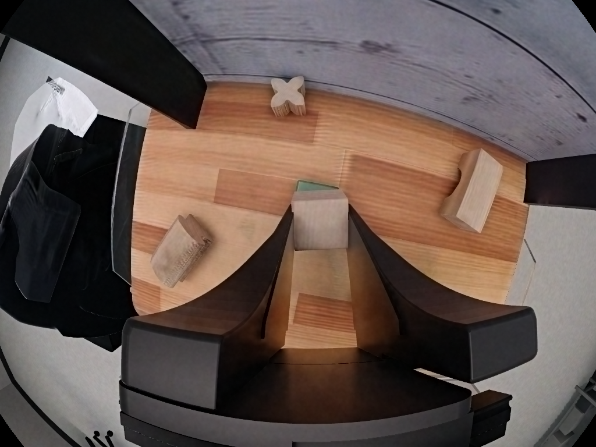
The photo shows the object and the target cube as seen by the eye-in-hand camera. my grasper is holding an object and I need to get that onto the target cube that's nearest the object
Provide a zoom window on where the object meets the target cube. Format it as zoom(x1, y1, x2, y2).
zoom(260, 140, 380, 260)
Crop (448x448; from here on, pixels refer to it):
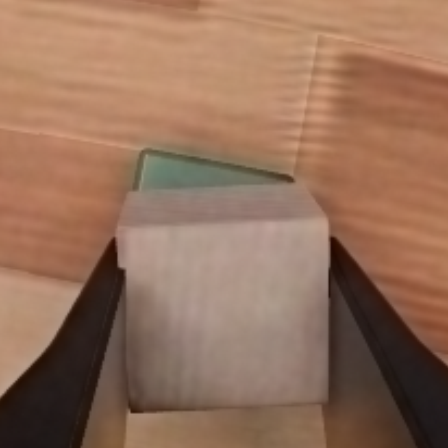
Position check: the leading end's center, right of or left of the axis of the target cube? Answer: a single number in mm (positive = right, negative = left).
3
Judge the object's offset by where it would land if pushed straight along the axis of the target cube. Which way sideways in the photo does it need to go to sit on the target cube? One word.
left
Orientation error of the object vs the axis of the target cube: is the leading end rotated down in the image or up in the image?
Up
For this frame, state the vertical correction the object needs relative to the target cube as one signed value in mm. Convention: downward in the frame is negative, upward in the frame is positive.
+4 mm
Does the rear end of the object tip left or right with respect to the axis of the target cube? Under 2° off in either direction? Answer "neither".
neither
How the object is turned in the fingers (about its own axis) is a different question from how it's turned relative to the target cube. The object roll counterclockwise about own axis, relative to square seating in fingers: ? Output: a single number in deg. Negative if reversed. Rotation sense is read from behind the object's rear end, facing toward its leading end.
2
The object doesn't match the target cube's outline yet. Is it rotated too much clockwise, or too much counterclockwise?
It's rotated too much counterclockwise.
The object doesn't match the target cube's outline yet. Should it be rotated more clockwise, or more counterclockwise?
It should be rotated more clockwise.
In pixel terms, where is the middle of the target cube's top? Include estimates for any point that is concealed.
[203, 242]
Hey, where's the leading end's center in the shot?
[218, 268]
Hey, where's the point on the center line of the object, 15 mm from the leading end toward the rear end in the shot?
[222, 294]
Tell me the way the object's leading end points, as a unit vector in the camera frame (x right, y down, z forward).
[0.04, -0.31, 0.95]
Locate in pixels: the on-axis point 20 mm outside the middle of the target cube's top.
[203, 246]
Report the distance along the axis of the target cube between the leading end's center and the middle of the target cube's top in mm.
Hard to tell from nearly end-on: roughly 0 to 17 mm. A look from the side would settle it.
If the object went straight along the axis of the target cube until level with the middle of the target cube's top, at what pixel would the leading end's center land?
[218, 267]
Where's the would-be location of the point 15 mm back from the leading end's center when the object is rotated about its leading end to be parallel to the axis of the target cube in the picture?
[220, 274]
